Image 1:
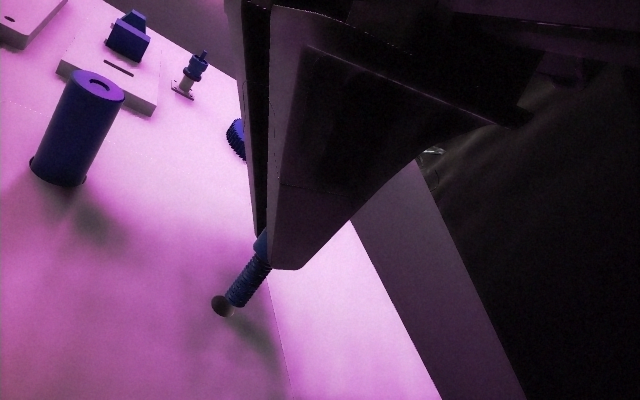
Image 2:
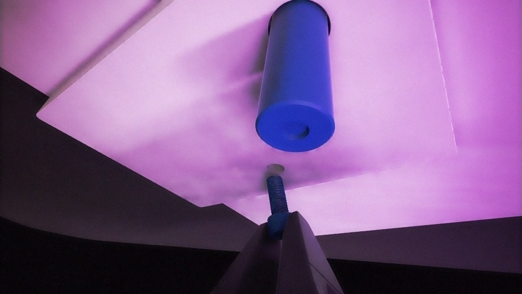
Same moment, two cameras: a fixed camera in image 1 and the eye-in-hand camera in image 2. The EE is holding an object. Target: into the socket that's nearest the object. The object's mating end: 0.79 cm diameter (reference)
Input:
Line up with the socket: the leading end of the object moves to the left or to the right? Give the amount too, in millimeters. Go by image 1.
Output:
left, 1.7 mm
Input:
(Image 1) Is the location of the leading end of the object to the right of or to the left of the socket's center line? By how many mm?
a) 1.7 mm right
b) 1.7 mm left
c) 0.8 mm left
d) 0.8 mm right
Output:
a
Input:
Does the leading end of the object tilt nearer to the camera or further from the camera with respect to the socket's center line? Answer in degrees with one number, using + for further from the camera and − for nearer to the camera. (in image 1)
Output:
-13
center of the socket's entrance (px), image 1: (223, 306)
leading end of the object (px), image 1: (234, 300)
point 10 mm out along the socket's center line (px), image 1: (238, 288)
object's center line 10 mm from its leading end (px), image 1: (251, 277)
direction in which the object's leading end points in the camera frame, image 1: [-0.59, 0.79, 0.15]
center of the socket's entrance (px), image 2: (275, 168)
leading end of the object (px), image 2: (274, 179)
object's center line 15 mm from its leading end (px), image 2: (279, 207)
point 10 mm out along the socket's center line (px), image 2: (273, 186)
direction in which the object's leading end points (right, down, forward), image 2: [-0.12, -0.78, 0.62]
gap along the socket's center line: 5.1 mm
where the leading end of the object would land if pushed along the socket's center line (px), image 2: (275, 170)
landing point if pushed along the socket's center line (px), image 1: (226, 309)
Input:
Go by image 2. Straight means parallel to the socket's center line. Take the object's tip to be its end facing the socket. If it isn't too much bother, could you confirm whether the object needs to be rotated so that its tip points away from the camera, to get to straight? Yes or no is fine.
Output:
No
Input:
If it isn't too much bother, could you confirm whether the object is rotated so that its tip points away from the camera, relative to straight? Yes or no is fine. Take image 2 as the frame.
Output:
Yes
